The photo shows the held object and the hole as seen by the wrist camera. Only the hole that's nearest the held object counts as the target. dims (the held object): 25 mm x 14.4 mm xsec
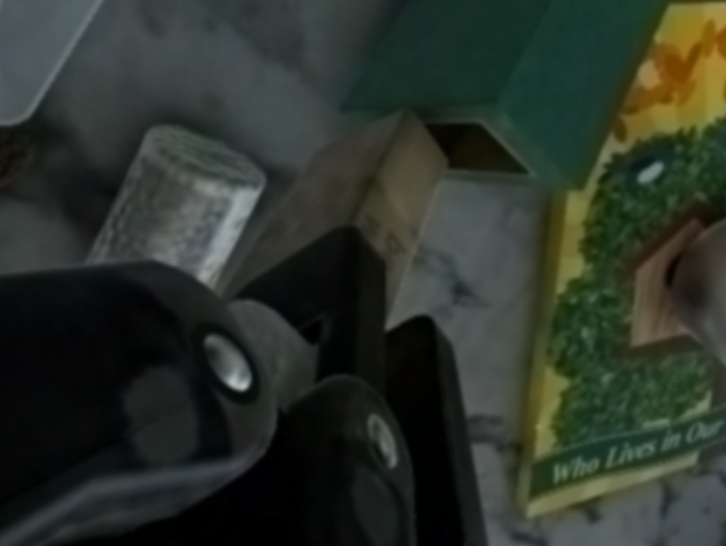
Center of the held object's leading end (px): (381, 154)
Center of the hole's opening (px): (458, 148)
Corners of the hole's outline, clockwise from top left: (391, 124), (479, 122), (531, 174), (441, 168)
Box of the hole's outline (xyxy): [391, 122, 531, 174]
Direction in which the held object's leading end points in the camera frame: [0.27, -0.57, 0.78]
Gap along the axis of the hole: 8.6 mm
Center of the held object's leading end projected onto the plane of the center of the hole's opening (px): (401, 120)
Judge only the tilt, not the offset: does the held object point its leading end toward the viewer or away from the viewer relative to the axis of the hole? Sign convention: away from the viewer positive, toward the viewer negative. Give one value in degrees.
32
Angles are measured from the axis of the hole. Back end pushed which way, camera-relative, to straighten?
Away from the camera.
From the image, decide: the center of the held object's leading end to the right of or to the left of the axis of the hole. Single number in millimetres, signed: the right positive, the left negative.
-13.0
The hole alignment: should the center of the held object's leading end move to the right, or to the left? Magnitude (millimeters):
Right, 13.0 mm
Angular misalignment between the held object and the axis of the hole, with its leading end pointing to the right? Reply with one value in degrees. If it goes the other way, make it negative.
-4
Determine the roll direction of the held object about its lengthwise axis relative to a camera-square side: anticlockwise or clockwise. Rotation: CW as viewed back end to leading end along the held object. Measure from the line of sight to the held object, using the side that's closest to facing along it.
Clockwise
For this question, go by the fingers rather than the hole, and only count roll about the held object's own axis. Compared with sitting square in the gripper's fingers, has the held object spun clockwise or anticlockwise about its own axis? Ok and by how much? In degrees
0 degrees
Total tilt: 32 degrees
